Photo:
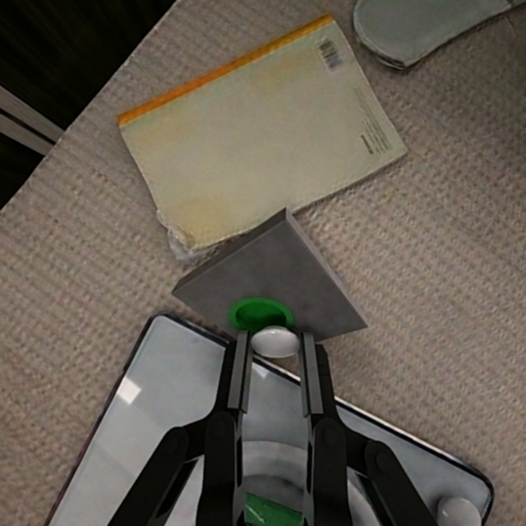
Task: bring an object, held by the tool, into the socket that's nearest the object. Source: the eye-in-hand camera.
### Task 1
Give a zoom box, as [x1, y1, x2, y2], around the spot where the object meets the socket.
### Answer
[200, 260, 340, 400]
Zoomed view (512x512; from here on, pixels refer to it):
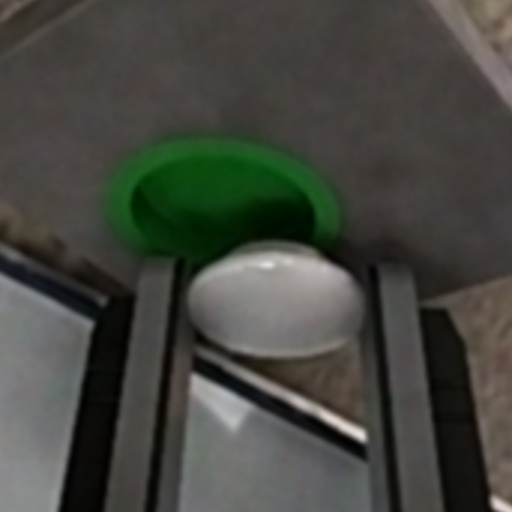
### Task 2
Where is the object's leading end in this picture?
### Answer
[276, 273]
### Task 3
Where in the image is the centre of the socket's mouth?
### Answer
[222, 217]
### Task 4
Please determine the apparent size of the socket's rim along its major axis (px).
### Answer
187
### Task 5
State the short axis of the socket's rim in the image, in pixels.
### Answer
112
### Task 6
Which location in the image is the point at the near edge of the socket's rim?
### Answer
[224, 156]
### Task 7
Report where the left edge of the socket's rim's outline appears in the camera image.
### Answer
[129, 208]
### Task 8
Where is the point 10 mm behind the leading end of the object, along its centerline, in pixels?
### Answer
[275, 331]
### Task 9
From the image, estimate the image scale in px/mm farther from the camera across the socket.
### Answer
3.6
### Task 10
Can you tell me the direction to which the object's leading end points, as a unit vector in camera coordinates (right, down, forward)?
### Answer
[0.06, -0.63, 0.78]
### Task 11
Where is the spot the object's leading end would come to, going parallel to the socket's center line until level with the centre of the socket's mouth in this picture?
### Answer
[277, 258]
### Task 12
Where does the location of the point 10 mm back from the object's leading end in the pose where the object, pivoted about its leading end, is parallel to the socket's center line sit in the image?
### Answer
[273, 330]
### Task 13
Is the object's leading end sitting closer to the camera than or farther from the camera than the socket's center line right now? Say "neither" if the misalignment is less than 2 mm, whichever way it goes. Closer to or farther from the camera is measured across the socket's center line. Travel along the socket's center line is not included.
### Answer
farther
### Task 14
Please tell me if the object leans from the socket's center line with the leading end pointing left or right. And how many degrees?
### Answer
1.6° left
